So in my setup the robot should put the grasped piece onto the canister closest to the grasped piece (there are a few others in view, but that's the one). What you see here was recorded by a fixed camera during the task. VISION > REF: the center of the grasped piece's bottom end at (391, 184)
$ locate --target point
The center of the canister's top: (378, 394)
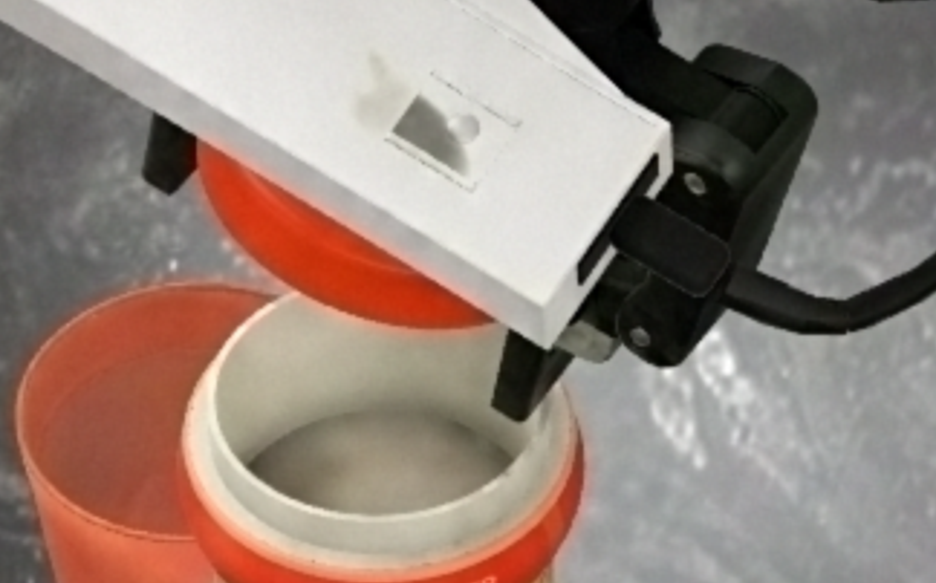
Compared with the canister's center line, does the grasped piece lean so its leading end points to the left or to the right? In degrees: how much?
left, 16°
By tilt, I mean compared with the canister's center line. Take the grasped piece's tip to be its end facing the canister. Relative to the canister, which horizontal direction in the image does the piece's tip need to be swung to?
Right
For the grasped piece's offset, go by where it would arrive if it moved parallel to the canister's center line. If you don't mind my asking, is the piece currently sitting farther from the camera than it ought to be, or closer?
farther
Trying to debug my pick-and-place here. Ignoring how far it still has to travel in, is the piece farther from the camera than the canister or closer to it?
Farther
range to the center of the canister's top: 104.1 cm
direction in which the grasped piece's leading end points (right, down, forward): [-0.24, 0.65, 0.72]
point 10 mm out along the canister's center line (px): (377, 357)
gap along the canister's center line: 32 mm
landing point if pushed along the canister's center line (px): (395, 305)
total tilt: 16°
